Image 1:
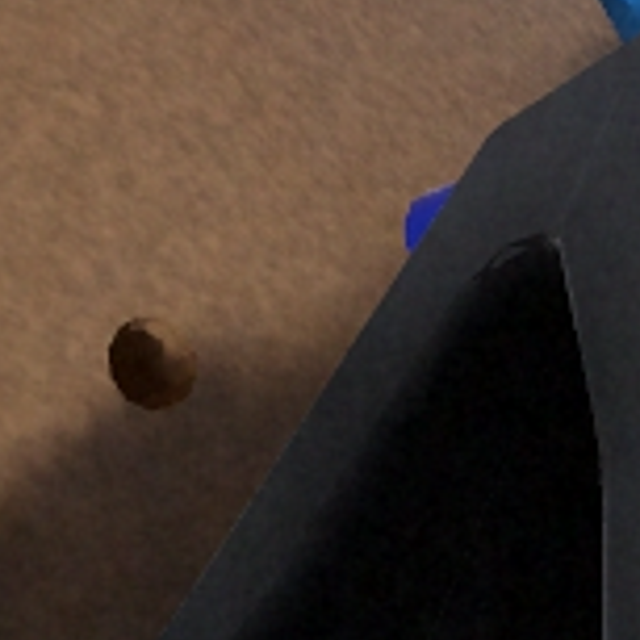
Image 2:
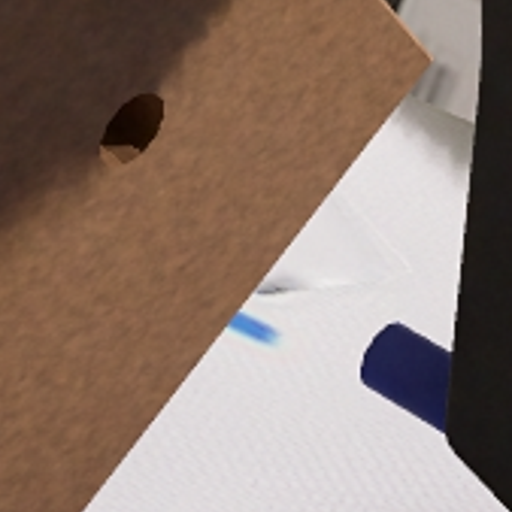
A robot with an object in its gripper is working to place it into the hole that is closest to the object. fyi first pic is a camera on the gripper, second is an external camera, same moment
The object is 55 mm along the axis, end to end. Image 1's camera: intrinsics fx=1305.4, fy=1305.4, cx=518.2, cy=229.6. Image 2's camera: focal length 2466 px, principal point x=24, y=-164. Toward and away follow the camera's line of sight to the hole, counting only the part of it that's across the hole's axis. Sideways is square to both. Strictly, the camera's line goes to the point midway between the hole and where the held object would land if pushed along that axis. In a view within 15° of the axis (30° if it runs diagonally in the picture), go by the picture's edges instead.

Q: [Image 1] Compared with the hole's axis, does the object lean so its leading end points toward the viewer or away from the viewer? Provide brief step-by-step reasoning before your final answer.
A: If it were straight, the object would be seen about 46° from end-on
It's seen about 40° from end-on
Its tail end leans 46 - 40 = 6° toward the viewer, so its leading end points away from the viewer
Final answer: Away
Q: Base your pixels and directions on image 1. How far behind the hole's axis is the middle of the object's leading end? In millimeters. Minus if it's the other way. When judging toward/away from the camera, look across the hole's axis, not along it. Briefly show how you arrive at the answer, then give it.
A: Image 1: leading end at x=440, y=235, hole at x=153, y=363
Image 2: leading end at x=383, y=355, hole at x=132, y=129
Let g be the gap along the axis, d the offset away from image 1's camera, and s the offset downward in image 1
s ≈ 0.4 mm
In image 1 it looks 19.7 mm out along the axis: 0.54 g + 0.84 d = 19.7
In image 2 it looks 27.8 mm out along the axis: 0.85 g - 0.08 d - 0.53 s = 27.8
Solving: g = 33.2 mm, d = 2.1 mm
Final answer: +2.1
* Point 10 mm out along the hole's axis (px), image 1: x=221, y=331
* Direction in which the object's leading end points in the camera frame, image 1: [-0.66, 0.19, 0.72]
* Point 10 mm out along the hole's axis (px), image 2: x=207, y=188
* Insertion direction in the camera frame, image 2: [-0.64, -0.45, 0.62]
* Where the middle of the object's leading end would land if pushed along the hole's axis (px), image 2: x=116, y=144
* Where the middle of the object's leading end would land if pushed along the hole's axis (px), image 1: x=175, y=358
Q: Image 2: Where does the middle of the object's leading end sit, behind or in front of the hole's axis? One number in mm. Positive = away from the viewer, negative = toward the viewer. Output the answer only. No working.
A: -0.7
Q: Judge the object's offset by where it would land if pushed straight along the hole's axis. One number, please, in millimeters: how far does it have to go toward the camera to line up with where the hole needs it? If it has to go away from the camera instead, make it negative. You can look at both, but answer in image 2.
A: -0.7 mm
